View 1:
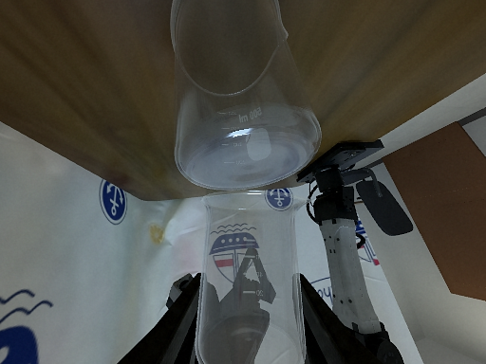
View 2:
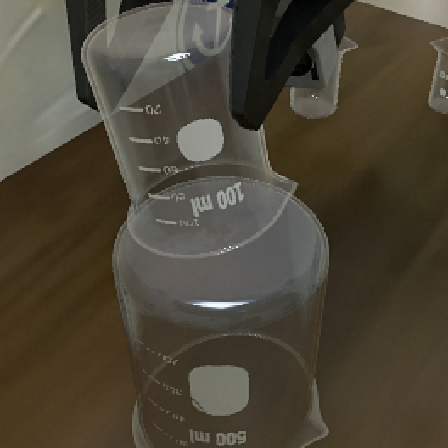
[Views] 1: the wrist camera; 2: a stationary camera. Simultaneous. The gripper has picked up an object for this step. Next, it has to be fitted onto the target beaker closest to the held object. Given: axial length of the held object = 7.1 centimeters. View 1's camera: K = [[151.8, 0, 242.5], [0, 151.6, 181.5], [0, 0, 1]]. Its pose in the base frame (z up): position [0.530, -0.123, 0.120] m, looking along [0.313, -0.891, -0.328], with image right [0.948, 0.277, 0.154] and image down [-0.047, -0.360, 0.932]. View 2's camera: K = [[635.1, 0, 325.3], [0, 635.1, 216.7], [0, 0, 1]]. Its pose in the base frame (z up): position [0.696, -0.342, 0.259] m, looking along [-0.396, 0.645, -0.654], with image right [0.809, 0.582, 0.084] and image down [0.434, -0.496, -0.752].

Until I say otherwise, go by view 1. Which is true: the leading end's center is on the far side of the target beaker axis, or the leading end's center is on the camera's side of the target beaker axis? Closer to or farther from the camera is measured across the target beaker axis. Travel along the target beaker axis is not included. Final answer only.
far side
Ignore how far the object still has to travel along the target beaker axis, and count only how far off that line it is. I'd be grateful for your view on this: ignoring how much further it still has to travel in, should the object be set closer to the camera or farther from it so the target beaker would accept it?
closer
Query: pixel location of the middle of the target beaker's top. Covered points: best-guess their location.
[250, 172]
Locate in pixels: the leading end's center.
[253, 201]
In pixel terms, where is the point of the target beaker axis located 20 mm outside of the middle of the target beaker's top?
[256, 203]
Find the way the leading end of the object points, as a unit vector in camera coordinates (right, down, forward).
[0.02, -0.95, 0.31]
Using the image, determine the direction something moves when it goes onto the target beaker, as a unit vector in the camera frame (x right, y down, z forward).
[-0.15, -0.93, 0.33]
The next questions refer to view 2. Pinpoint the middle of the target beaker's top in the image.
[222, 233]
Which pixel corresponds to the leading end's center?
[213, 205]
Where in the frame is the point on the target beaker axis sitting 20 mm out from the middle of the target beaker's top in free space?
[221, 194]
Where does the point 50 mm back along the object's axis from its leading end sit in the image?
[184, 85]
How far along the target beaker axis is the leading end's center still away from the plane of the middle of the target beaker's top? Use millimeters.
18 mm
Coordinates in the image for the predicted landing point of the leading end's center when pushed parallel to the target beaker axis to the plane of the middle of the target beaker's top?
[215, 239]
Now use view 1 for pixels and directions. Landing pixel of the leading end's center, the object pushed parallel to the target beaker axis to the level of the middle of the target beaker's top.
[248, 175]
